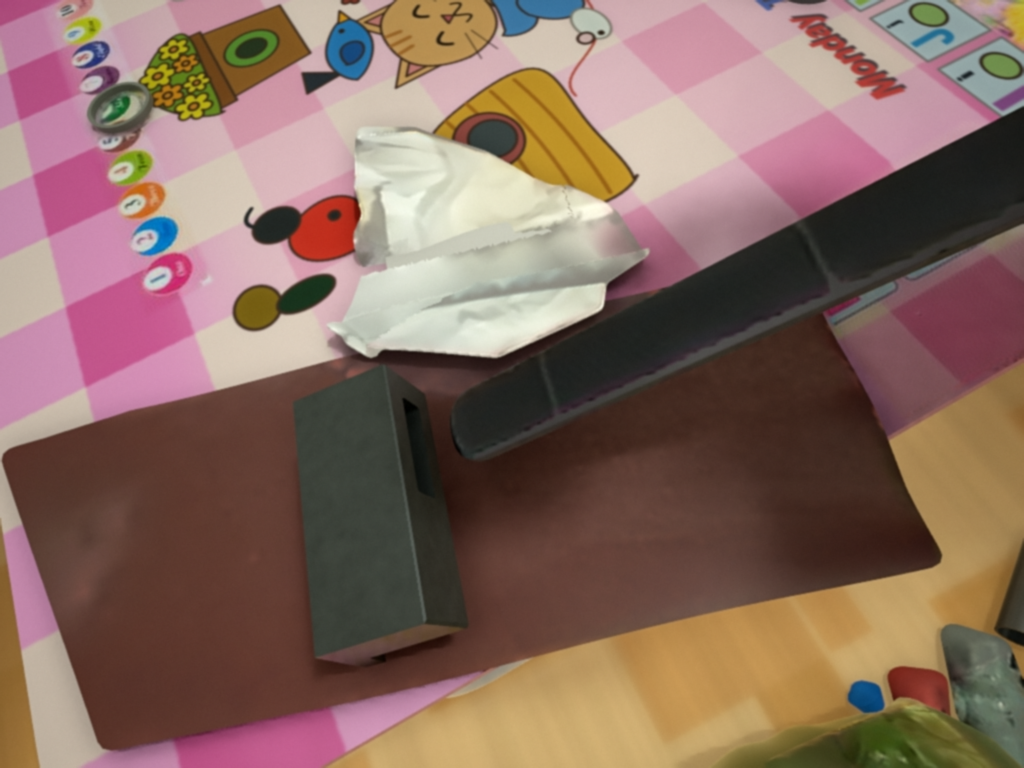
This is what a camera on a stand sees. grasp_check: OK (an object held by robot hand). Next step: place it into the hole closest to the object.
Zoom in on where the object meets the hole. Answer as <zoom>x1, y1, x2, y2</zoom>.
<zoom>340, 270, 720, 650</zoom>
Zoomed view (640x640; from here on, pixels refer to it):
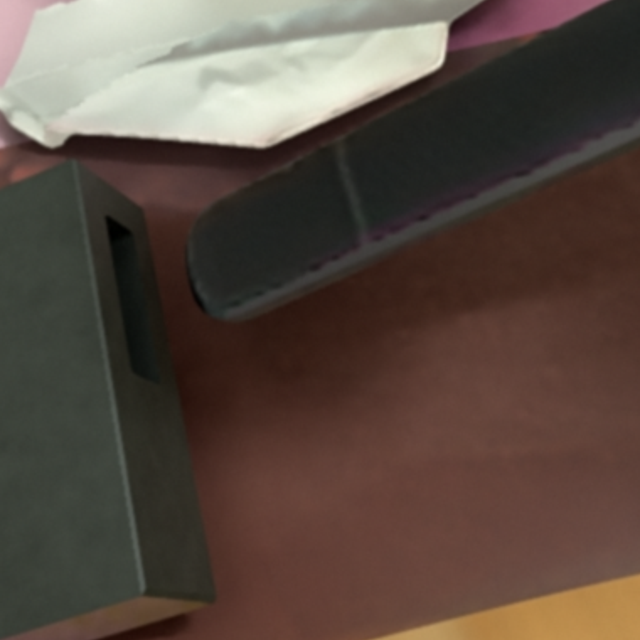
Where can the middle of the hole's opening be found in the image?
[132, 298]
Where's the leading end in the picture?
[193, 276]
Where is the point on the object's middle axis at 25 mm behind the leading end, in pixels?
[319, 216]
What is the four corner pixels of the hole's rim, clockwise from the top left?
[104, 212], [132, 232], [161, 386], [131, 372]
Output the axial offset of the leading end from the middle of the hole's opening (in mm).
4
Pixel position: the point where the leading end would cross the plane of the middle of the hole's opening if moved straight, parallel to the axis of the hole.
[170, 284]
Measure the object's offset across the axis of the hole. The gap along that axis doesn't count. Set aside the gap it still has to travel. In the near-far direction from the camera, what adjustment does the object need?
Move it nearer the camera.
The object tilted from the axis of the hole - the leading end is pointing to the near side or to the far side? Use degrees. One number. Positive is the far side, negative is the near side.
15
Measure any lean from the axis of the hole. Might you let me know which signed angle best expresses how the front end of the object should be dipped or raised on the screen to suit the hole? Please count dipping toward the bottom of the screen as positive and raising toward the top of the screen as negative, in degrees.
-4°
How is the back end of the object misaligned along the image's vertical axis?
Tilted up
